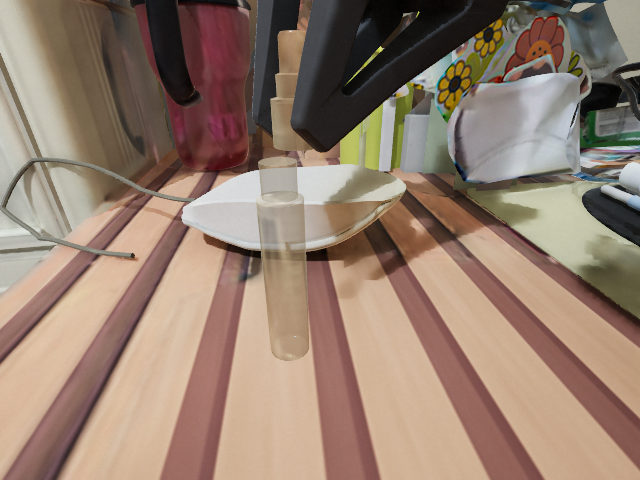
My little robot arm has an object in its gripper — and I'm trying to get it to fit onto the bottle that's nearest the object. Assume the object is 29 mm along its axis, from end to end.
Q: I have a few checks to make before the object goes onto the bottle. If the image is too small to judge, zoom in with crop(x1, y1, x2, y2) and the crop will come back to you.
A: crop(180, 10, 420, 250)
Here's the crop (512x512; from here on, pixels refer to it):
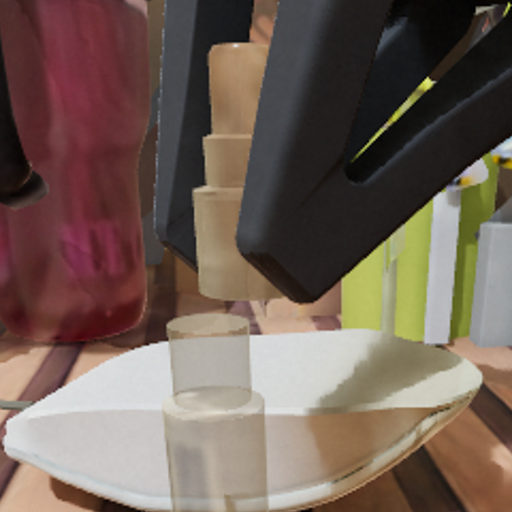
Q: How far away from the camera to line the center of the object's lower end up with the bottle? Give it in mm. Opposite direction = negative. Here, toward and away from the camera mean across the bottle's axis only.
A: -8
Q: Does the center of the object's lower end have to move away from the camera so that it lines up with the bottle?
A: no
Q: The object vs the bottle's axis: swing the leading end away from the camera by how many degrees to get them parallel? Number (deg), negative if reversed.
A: 1.2
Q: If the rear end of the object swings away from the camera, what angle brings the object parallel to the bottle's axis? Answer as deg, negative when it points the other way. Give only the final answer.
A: -1.2
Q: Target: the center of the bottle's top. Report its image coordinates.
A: [208, 323]
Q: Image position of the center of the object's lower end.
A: [250, 290]
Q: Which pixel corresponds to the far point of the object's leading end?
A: [248, 281]
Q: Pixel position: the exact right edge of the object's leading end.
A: [301, 288]
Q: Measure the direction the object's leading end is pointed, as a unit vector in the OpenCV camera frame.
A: [0.01, 0.90, 0.44]
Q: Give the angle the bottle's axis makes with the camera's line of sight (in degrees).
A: 75.7°
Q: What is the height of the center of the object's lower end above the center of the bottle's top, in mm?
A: 2 mm
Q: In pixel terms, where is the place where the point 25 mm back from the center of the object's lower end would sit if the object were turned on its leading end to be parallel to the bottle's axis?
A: [242, 83]
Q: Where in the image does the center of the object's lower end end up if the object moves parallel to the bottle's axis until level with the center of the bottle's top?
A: [251, 307]
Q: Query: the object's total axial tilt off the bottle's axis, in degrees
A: 1.2°
